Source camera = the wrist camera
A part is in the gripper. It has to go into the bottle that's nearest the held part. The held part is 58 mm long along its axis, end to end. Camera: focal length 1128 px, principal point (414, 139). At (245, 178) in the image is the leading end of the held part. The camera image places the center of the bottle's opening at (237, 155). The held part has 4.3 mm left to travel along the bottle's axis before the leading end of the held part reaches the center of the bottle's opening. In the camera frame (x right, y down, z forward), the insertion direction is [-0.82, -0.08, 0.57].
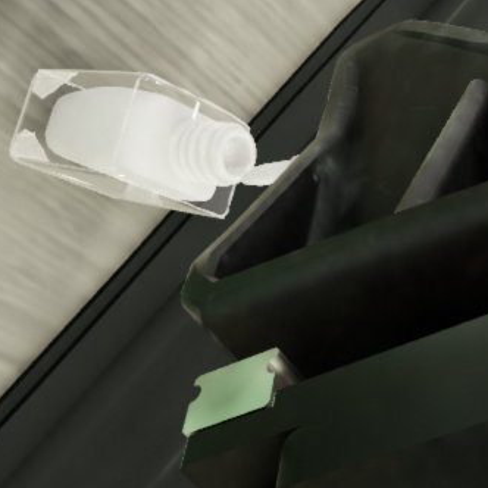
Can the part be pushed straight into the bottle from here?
No. Tilt the part's back end 15° down in the image, pivoting on its leading end. Shift the part 4.0 mm up in the image and 1.9 mm farther from the camera. Then guide it straight in.

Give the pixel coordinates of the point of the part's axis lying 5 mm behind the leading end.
(266, 174)

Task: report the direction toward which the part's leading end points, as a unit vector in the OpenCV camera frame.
[-0.84, 0.18, 0.52]

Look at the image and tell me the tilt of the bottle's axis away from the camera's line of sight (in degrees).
47

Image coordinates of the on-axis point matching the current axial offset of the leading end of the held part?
(255, 157)

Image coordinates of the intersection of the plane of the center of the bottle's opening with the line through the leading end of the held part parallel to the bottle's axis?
(227, 176)
